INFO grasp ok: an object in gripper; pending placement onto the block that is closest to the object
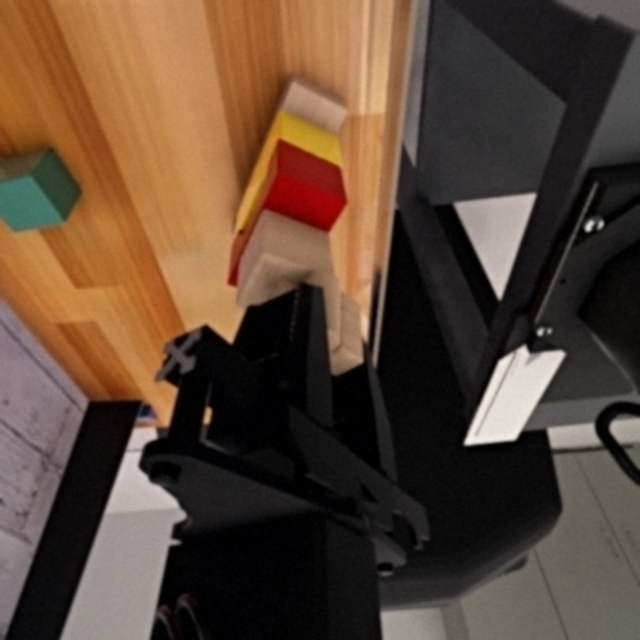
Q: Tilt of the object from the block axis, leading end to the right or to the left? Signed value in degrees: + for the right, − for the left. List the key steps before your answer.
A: Leading end at [314, 299]
10 mm back along its center line: [313, 319]
If it were straight, that would be at [316, 319]
The difference has a component of 3.0 px to the left
At about 2.83 px/mm, that's 3.0 / 2.83 = 1.1 mm
Its rear end leans asin(1.1 / 10) = 6° that way, so its leading end points to the right
Final answer: 6
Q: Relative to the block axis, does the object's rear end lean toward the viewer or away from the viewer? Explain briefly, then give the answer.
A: If it were straight, the object would be seen about 45° from end-on
It's seen about 48° from end-on
Its rear end leans 48 - 45 = 3° away from the viewer, so its leading end points toward the viewer
Final answer: away
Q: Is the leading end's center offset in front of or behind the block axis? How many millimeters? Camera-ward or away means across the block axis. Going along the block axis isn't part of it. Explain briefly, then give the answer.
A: Leading end at [314, 299], block at [284, 294]
Gap along the axis ≈ 3.2 mm
Pushed straight on, it lands at [314, 293]
Its miss has a component of 0.1 px toward the viewer
Scale that way ≈ 1.92 px/mm
Offset = 0.1 / 1.92 = 0.1 mm
Final answer: in front, 0.1 mm
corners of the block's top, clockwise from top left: [261, 254], [337, 279], [303, 327], [234, 309]
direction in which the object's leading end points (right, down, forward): [0.04, -0.77, 0.64]
